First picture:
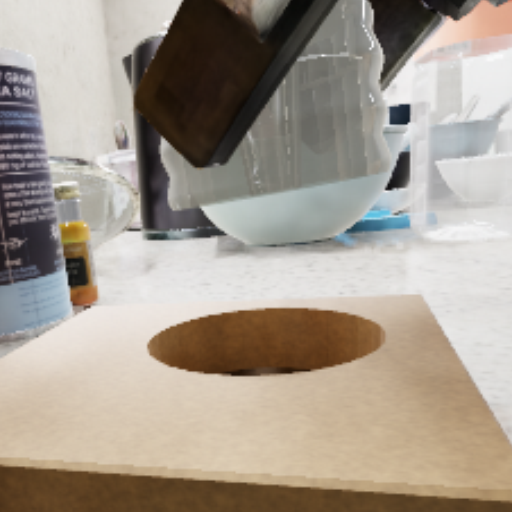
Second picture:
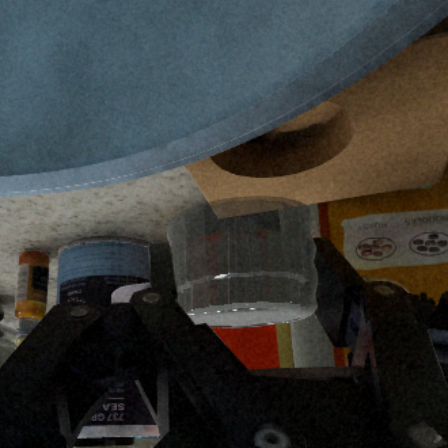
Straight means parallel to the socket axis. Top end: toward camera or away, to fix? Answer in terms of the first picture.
toward

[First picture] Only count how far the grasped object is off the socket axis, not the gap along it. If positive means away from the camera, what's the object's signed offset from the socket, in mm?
+16.1 mm

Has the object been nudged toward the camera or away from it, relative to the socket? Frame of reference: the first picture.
Away from it

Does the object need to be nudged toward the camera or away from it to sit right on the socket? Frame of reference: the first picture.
Toward it

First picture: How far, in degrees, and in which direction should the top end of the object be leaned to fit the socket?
5° to the right

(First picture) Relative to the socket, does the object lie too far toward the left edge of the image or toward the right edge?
It lies too far toward the right edge.

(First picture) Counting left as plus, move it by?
4.5 mm

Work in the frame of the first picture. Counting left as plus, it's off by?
-4.5 mm
